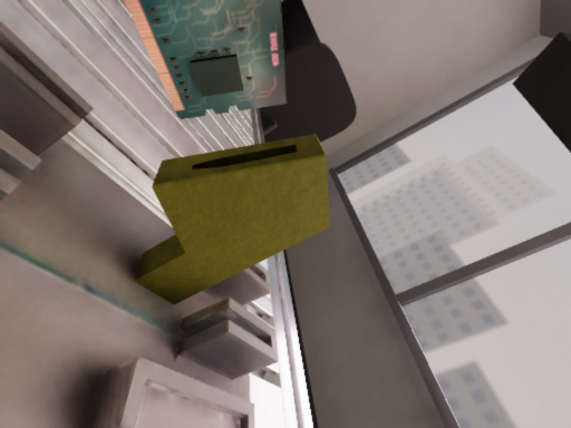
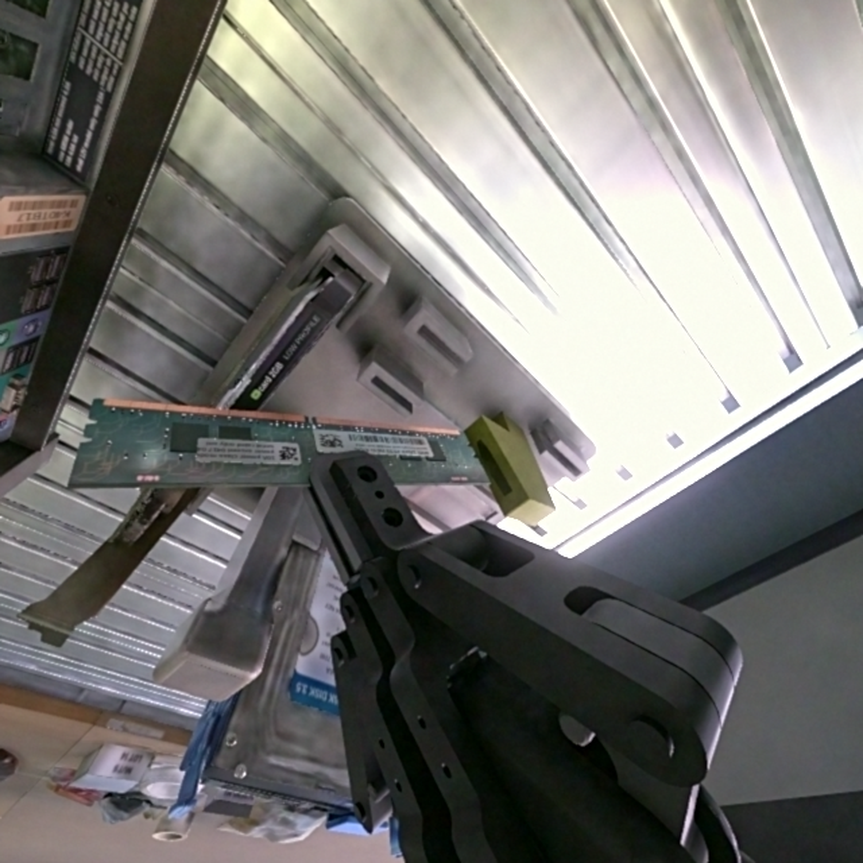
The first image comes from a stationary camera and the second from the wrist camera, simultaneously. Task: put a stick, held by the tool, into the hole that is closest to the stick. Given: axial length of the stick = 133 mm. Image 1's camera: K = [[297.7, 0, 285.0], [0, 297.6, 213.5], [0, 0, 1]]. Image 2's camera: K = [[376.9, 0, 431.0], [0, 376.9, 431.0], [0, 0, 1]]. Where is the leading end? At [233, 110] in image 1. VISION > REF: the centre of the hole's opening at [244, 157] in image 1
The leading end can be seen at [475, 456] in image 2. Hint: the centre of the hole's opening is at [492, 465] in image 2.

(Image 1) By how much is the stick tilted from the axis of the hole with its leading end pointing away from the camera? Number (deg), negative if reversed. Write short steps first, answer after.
If it were straight, the stick would be seen about 71° from end-on
It's seen about 51° from end-on
Its back end leans 71 - 51 = 20° towards the camera, so its leading end points away from the camera
Answer: 20
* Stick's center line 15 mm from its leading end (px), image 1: [220, 59]
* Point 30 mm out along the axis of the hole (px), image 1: [219, 52]
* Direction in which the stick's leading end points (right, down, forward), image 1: [0.05, 0.51, 0.86]
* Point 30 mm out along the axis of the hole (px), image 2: [454, 448]
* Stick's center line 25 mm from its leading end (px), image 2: [429, 454]
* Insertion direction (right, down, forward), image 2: [0.65, 0.31, 0.70]
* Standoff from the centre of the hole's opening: 15.1 mm
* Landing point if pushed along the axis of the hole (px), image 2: [493, 464]
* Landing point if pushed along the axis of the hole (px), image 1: [244, 156]
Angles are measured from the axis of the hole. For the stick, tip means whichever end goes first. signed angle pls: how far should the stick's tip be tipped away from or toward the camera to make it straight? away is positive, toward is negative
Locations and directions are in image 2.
+9°
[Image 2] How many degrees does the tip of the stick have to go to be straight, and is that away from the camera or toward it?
9°, away from the camera
